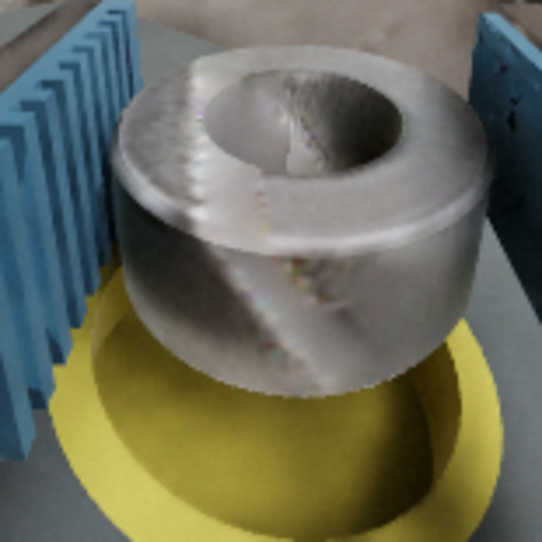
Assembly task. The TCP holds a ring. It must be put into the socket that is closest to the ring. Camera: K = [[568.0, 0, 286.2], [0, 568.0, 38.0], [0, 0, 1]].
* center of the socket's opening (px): (281, 330)
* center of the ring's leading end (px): (297, 237)
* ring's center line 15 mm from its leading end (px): (301, 136)
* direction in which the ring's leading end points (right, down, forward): [-0.02, 0.93, 0.38]
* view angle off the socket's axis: 46 deg
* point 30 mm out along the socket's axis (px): (344, 107)
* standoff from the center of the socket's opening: 8.2 mm
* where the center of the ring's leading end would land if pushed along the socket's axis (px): (283, 289)
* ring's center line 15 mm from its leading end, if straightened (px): (326, 134)
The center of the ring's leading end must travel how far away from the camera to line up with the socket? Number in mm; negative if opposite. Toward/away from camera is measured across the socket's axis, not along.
-6.7
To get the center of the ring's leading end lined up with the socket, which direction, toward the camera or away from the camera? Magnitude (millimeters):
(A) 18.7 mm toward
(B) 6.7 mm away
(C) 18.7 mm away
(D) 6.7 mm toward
D
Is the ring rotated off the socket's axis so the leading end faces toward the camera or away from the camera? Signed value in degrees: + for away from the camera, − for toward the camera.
6
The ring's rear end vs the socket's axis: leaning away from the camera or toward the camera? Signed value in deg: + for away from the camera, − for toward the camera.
-6
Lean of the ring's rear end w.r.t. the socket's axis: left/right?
left
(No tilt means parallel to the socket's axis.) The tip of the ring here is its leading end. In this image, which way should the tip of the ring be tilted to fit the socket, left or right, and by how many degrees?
Left, 11 degrees
